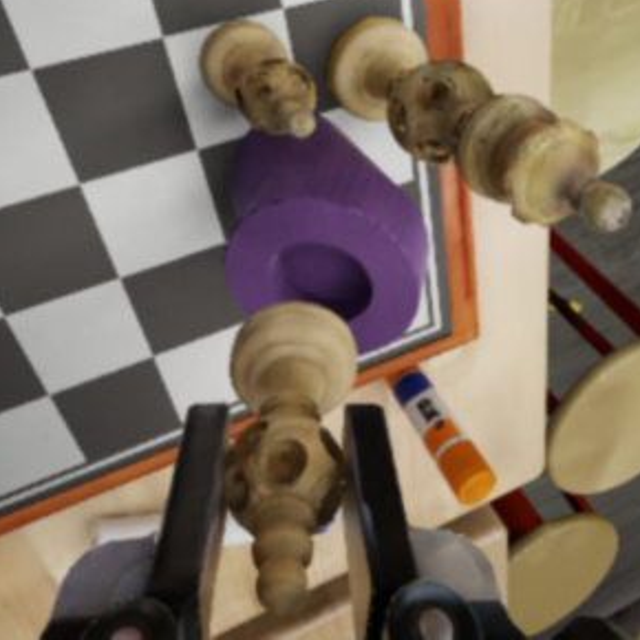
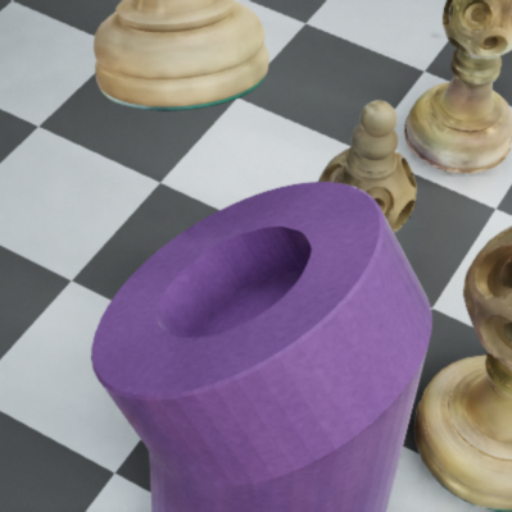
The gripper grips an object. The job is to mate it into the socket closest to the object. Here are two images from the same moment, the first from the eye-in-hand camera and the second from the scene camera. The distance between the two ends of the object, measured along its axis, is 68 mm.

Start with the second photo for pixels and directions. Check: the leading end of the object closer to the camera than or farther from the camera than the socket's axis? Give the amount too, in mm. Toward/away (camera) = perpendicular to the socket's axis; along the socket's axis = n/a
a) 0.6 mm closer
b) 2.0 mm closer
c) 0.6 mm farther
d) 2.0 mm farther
d

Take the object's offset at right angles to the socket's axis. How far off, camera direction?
2.0 mm too far from the camera.

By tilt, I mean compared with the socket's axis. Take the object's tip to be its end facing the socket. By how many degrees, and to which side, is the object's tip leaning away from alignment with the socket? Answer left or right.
22 degrees, left

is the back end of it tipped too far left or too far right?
right
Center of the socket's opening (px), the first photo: [319, 284]
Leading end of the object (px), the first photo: [294, 351]
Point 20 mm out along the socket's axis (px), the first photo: [300, 331]
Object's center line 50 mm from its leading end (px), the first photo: [283, 507]
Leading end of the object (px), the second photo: [184, 79]
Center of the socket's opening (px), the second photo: [232, 280]
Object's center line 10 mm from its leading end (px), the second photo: [177, 22]
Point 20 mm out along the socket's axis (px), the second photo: [179, 194]
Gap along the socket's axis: 36.9 mm
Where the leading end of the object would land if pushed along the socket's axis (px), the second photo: [280, 245]
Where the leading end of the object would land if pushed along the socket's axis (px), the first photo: [332, 258]

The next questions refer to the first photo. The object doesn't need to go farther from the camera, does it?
Yes, it does.
